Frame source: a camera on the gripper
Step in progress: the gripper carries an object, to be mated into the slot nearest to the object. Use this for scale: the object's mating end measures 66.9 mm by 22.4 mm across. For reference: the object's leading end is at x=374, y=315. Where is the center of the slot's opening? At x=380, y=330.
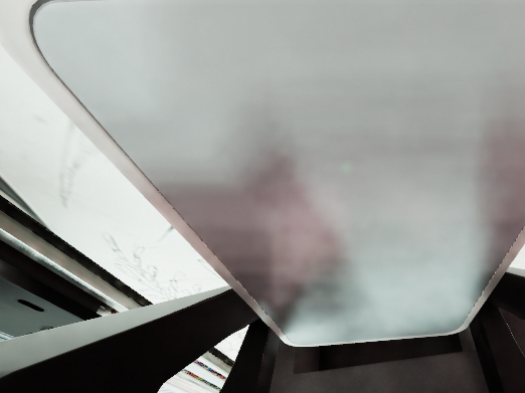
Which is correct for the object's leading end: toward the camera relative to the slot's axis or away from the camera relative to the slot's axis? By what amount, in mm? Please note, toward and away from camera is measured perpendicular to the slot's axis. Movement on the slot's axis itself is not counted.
away, 2.9 mm
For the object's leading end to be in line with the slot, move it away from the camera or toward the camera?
toward
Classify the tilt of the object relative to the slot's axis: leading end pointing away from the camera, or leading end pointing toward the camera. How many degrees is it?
away, 9°
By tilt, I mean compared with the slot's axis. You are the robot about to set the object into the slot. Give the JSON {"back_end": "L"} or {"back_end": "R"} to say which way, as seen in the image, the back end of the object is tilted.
{"back_end": "R"}
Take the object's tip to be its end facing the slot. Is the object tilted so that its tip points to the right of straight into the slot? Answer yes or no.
no
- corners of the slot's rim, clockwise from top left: x=299, y=314, x=459, y=290, x=477, y=349, x=292, y=374
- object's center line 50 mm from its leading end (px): x=369, y=234
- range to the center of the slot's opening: 12.0 cm
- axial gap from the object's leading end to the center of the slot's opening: 7.7 mm
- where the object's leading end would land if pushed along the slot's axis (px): x=378, y=324
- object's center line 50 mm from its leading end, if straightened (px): x=342, y=218
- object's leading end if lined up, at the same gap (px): x=377, y=321
